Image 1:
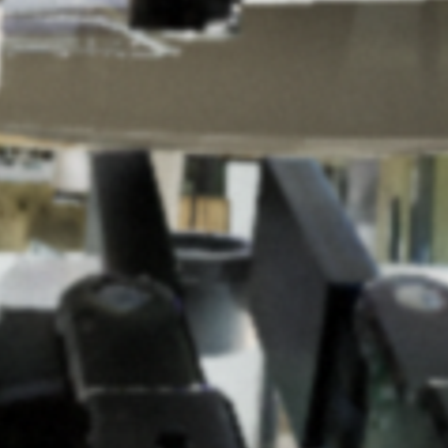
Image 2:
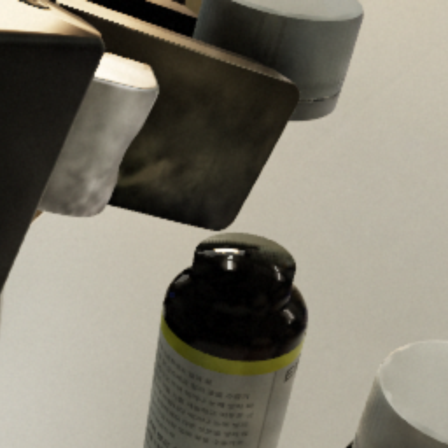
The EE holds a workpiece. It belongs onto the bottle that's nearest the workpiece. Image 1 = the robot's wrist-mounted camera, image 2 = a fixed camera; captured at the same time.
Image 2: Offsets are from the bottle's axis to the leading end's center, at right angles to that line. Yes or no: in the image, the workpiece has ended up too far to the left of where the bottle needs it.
Yes
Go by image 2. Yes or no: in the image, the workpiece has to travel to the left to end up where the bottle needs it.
No
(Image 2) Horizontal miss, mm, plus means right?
-2.5 mm
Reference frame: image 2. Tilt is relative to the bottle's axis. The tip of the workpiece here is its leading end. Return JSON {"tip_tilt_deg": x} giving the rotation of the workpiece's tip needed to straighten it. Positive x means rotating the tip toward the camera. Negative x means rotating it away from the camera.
{"tip_tilt_deg": -4}
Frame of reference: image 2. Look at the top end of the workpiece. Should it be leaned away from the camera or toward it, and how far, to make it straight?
Toward the camera, 4 degrees
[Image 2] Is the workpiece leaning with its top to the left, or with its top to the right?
Top to the right
